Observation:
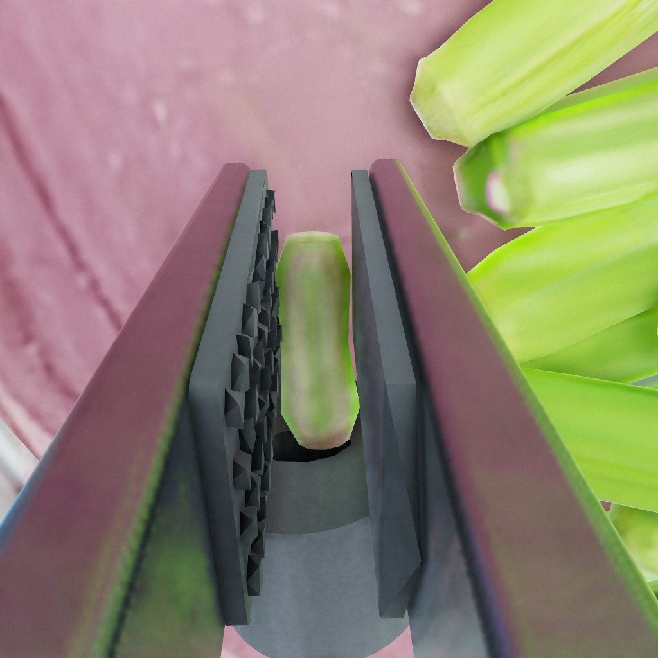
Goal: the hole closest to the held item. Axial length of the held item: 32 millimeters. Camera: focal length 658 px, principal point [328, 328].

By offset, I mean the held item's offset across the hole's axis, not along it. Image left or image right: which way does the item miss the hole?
Image right
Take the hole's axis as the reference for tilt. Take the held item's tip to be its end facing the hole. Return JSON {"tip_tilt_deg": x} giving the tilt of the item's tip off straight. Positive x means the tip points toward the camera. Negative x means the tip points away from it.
{"tip_tilt_deg": 6}
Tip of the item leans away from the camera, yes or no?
No
